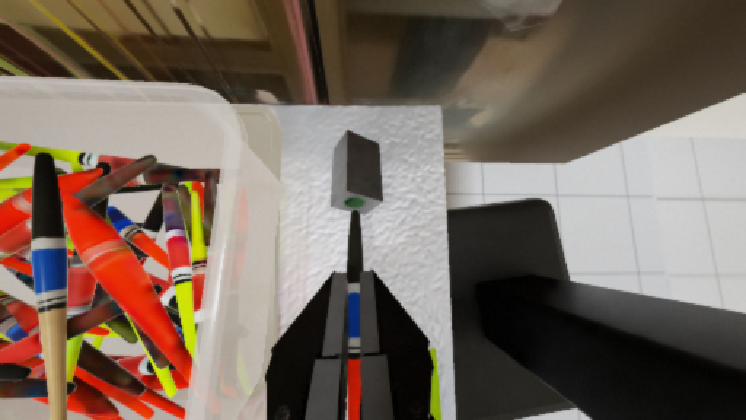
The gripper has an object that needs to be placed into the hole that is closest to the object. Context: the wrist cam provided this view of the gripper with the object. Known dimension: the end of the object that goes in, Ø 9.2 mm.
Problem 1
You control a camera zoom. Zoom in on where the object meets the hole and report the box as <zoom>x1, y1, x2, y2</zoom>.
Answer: <zoom>280, 160, 430, 310</zoom>
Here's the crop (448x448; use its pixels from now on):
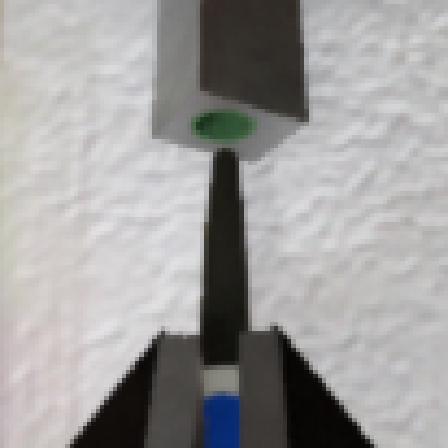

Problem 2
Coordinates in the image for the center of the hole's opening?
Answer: [222, 126]

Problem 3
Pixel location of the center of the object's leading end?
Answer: [225, 152]

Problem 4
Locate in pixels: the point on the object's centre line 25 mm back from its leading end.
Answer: [225, 273]

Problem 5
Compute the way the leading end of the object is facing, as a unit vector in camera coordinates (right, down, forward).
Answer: [-0.04, -0.88, 0.47]

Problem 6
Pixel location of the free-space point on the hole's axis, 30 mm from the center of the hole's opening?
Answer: [223, 271]

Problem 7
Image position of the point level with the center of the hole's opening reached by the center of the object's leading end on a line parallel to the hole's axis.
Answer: [225, 133]

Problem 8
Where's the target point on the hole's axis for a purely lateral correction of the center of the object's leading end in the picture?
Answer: [222, 145]

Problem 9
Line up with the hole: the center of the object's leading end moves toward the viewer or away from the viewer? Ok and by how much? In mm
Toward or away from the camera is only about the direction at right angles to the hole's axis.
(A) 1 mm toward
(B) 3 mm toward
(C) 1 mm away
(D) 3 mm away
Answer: B

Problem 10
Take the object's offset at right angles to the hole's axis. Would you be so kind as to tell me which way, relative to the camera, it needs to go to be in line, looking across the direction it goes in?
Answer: Toward the camera

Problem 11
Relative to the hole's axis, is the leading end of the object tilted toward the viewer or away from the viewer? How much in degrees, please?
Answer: 0 degrees

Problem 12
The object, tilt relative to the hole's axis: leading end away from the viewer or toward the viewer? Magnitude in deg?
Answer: 0 degrees
